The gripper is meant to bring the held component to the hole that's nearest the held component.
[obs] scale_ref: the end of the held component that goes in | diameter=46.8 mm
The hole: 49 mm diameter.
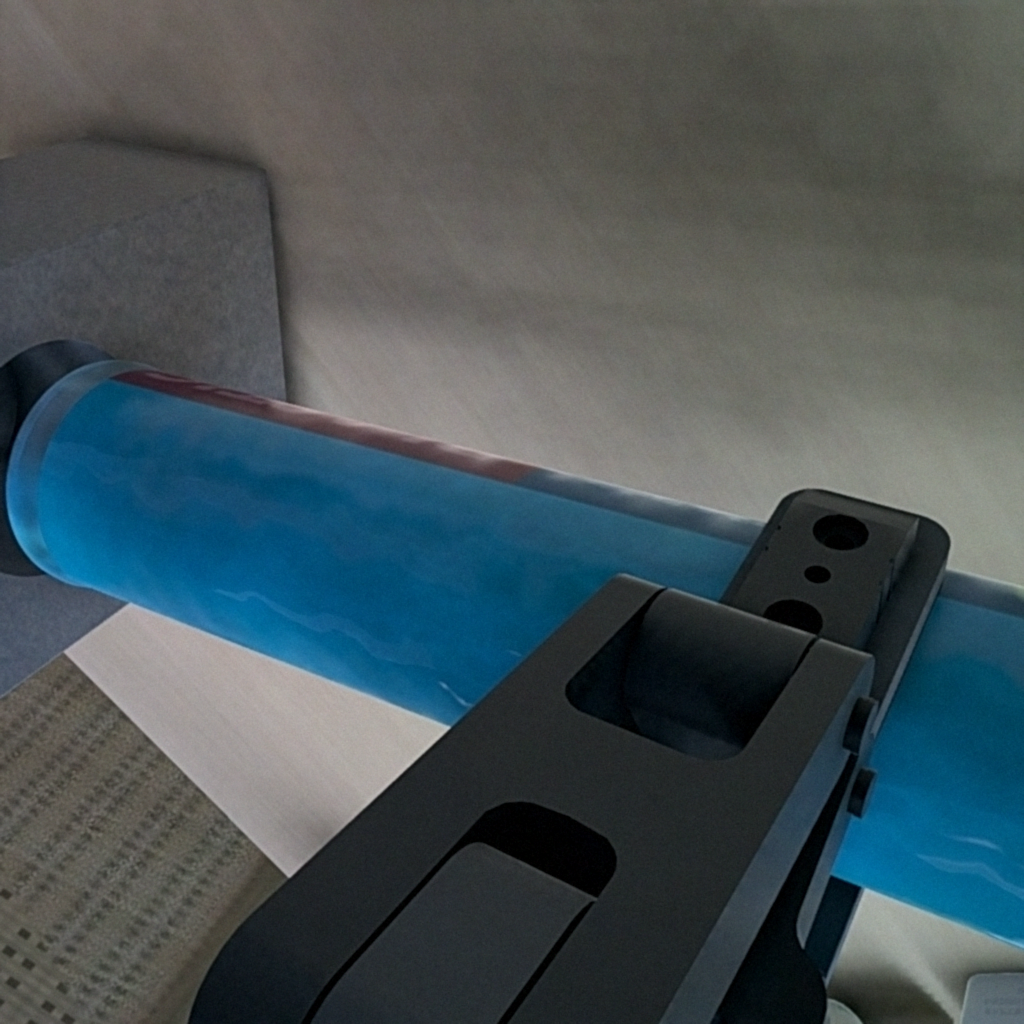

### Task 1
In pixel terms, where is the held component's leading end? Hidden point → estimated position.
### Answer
(101, 471)

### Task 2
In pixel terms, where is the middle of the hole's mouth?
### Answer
(55, 460)

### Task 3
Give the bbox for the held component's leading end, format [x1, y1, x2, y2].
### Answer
[1, 358, 185, 579]

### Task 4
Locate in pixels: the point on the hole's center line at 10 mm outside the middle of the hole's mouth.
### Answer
(92, 472)

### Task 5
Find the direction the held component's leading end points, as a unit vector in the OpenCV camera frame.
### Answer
[-0.86, -0.24, 0.45]

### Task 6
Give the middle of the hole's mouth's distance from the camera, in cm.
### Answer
23.8 cm

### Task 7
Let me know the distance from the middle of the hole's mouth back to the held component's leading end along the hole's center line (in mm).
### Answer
6.6 mm

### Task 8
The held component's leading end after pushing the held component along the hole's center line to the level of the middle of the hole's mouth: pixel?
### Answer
(77, 463)

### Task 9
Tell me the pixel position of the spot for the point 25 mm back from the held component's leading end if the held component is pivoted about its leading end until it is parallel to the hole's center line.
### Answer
(197, 502)

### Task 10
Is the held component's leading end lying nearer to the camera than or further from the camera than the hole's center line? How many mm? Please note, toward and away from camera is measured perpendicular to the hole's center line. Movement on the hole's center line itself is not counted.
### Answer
Further, 6.1 mm

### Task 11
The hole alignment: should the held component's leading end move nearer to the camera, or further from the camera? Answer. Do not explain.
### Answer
Nearer

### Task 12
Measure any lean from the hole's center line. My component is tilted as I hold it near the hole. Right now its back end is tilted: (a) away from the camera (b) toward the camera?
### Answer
b
